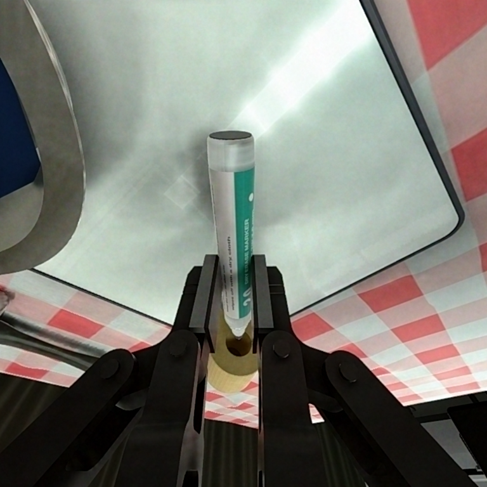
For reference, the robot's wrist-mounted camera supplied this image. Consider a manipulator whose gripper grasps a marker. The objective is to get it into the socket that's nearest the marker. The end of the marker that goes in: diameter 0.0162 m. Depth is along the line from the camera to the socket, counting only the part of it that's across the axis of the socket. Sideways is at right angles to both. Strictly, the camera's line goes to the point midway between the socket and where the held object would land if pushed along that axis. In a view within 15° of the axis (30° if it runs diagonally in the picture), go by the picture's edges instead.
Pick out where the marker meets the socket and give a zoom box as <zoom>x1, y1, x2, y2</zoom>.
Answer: <zoom>180, 270, 280, 370</zoom>
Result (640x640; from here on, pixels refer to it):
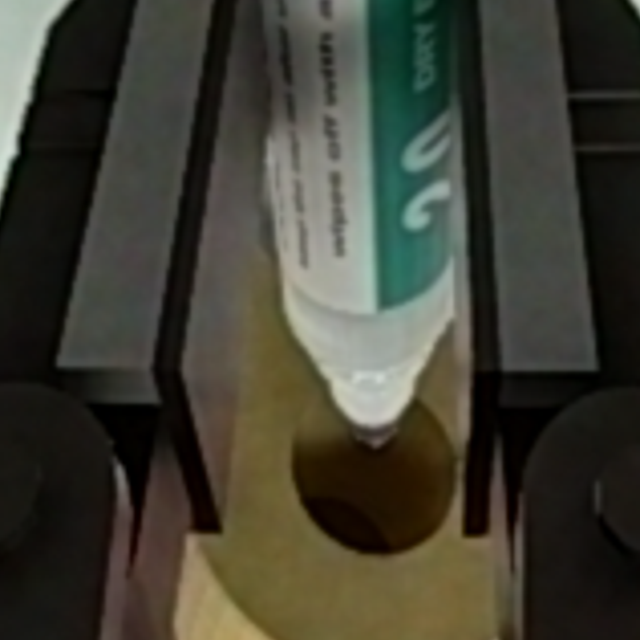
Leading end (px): (375, 439)
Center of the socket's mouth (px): (375, 464)
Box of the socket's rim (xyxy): [290, 381, 458, 555]
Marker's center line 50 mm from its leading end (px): (362, 132)
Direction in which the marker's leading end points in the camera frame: [0.01, 0.80, 0.61]
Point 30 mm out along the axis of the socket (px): (446, 316)
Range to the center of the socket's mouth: 15.8 cm
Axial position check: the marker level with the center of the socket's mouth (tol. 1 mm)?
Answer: Yes
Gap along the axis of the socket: 0.6 mm
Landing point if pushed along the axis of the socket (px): (373, 441)
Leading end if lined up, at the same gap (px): (376, 462)
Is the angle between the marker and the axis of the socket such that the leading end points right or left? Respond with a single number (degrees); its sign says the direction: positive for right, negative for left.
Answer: 14
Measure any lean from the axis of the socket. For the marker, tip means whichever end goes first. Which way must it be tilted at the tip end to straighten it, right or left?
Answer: left
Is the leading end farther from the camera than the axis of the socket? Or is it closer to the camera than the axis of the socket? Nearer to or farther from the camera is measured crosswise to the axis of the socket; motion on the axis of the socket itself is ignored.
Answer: Farther
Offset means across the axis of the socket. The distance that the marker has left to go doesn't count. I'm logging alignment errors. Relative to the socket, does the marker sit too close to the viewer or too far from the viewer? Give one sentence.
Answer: It sits too far from the viewer.
